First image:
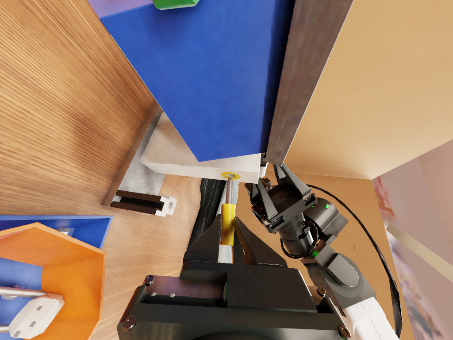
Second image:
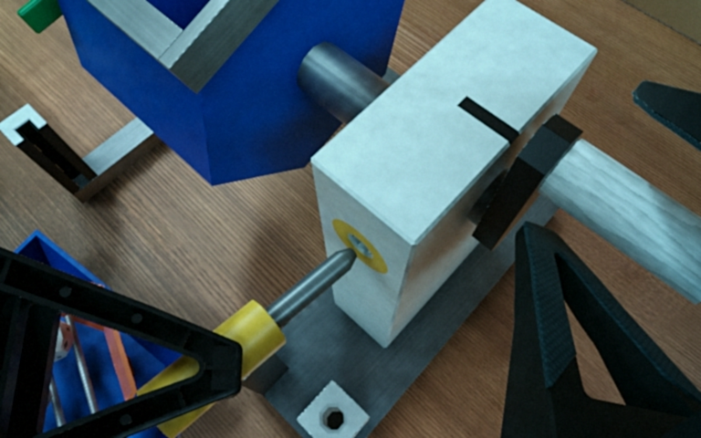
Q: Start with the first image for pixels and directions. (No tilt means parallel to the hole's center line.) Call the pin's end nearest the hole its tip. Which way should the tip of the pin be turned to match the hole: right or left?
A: Right

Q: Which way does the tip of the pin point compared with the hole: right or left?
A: Left

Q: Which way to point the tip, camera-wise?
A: Toward the camera.
